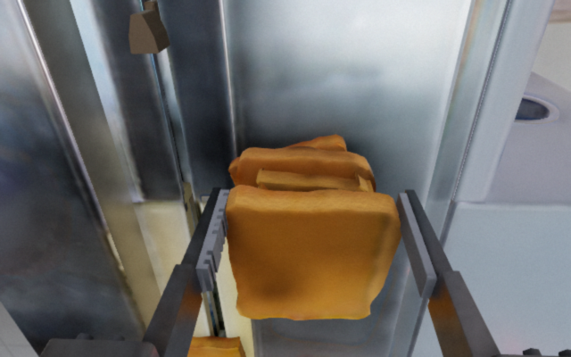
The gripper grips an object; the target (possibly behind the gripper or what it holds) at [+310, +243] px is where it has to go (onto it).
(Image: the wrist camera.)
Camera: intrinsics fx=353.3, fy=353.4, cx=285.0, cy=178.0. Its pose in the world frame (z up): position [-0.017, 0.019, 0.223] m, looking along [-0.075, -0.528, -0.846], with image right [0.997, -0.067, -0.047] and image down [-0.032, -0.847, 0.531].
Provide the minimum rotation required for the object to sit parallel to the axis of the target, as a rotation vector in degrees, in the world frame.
[-9, 0, 0]

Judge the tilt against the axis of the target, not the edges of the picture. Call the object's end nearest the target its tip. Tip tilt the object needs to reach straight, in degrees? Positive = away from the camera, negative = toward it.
+9°

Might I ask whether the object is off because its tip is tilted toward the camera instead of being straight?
Yes

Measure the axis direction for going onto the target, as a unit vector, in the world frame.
[0.00, 0.00, -1.00]

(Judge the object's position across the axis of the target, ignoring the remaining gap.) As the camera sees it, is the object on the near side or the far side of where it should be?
the near side

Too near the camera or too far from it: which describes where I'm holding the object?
Too near the camera.

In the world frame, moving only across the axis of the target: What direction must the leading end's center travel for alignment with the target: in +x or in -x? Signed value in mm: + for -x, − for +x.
-1.2

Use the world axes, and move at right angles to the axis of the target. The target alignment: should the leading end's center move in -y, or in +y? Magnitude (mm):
-y, 3.8 mm
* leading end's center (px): (307, 252)
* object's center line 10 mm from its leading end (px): (308, 269)
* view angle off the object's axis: 53°
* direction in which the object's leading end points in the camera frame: [0.04, -0.66, 0.75]
